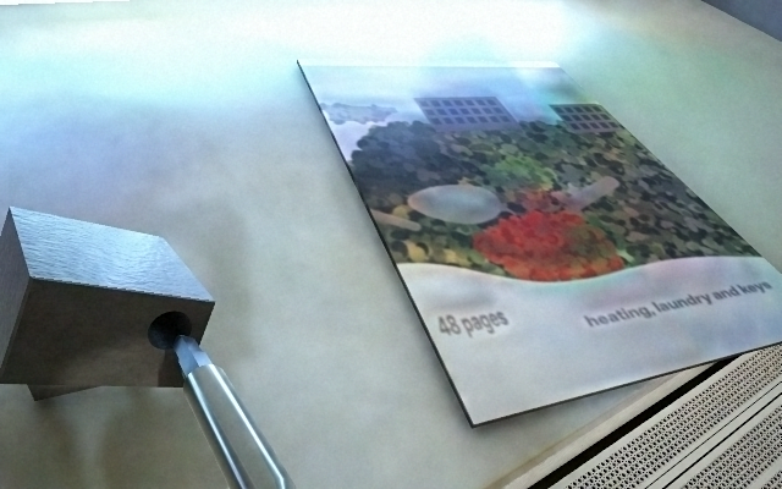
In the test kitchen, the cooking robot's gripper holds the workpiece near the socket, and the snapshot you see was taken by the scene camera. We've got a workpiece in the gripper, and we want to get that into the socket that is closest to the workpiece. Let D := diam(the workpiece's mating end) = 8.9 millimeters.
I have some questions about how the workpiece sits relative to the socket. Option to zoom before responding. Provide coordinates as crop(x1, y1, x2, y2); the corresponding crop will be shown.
crop(110, 300, 240, 430)
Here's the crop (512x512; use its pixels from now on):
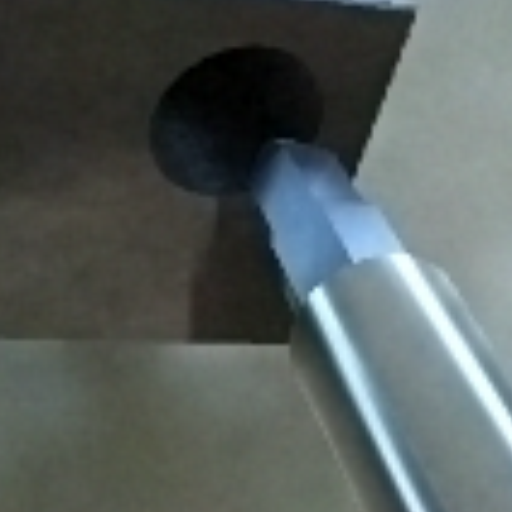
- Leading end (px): [276, 151]
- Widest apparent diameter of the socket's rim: 184 px
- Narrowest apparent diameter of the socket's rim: 140 px
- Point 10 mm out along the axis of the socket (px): [290, 202]
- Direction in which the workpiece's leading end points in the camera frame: [-0.54, -0.31, 0.78]
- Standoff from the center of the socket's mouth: 2.4 mm
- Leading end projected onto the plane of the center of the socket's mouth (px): [264, 133]
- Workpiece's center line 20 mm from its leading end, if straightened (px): [391, 327]

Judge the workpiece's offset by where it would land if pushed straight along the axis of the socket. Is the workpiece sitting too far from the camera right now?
Yes

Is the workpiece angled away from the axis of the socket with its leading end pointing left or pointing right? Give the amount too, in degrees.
2 degrees right

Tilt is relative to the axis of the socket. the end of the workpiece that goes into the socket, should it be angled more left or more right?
left

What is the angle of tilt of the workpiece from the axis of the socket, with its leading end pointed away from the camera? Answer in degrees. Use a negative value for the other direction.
5

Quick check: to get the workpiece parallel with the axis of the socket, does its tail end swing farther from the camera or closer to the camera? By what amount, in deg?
5 degrees farther
